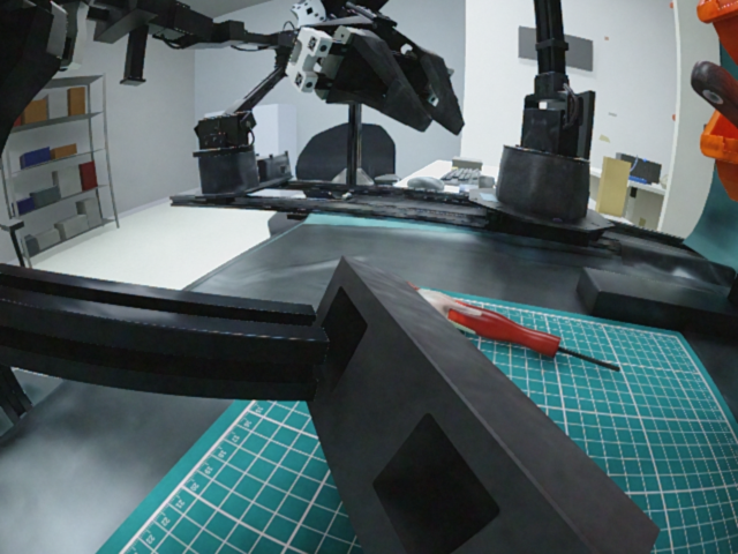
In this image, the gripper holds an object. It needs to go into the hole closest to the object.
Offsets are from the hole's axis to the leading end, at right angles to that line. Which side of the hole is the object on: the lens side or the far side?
the far side
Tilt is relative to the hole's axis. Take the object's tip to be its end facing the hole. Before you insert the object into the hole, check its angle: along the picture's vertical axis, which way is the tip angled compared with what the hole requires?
Up
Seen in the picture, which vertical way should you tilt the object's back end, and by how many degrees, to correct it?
Up, 8°
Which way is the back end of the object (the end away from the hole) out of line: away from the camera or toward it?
Away from the camera
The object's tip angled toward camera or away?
toward
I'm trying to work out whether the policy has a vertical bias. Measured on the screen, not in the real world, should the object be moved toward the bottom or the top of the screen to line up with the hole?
Top
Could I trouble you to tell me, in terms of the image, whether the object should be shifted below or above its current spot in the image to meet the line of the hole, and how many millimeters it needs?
Above, 5 mm
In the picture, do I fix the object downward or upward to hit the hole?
Fix it upward in the picture.
